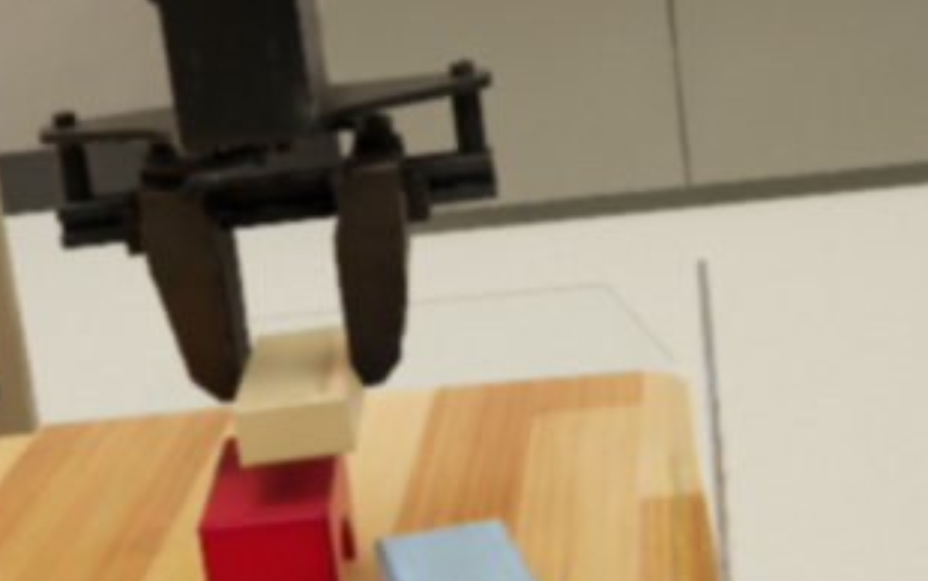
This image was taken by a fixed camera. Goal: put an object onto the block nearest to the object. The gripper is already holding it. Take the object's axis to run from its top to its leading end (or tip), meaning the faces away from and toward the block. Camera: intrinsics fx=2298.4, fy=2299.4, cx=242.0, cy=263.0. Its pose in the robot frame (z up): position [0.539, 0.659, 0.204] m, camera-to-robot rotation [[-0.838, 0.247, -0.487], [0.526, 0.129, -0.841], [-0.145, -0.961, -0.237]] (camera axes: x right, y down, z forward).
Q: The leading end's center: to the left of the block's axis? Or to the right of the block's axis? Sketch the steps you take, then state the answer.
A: Leading end at (307,417), block at (272,471)
Gap along the axis ≈ 10.6 mm
Pushed straight on, it lands at (314,461)
Its miss has a component of 42.8 px to the right
Scale that way ≈ 4.37 px/mm
Offset = 42.8 / 4.37 = 9.8 mm
So: right

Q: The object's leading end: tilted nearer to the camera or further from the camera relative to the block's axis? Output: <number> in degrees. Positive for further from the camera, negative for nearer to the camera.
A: -1

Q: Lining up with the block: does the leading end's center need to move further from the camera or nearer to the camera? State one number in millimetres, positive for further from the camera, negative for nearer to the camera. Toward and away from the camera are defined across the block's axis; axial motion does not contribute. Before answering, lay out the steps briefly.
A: Leading end at (307,417), block at (272,471)
Gap along the axis ≈ 10.6 mm
Pushed straight on, it lands at (314,461)
Its miss has a component of 4.1 px further from the camera
Scale that way ≈ 1.42 px/mm
Offset = 4.1 / 1.42 = 2.9 mm
So: -2.9

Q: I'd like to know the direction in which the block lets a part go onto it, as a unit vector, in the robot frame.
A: [0.00, 0.00, -1.00]

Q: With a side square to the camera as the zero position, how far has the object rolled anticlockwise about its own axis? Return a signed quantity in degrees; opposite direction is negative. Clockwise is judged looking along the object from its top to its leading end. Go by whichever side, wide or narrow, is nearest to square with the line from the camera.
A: -7

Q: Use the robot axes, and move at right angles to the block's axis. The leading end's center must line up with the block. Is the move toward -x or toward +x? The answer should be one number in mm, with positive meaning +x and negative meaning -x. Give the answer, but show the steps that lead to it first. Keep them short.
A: Move to the right ≈ -9.8 mm, along [-0.86, 0.51, 0.00]
Move further from the camera ≈ -2.9 mm, along [-0.51, -0.86, 0.00]
x: -9.8 × -0.86 + -2.9 × -0.51 = 9.9 mm
So: 9.9

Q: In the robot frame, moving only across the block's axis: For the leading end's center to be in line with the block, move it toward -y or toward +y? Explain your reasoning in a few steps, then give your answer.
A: Move to the right ≈ -9.8 mm, along [-0.86, 0.51, 0.00]
Move further from the camera ≈ -2.9 mm, along [-0.51, -0.86, 0.00]
y: -9.8 × 0.51 + -2.9 × -0.86 = -2.5 mm
So: -y

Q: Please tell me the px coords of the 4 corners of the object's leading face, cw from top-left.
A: (264,385), (368,372), (356,453), (240,467)

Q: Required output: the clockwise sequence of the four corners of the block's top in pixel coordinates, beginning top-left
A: (222,436), (342,422), (328,512), (194,526)

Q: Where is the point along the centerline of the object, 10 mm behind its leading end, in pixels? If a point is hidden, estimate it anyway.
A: (301,376)

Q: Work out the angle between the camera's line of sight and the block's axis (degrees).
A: 71 degrees
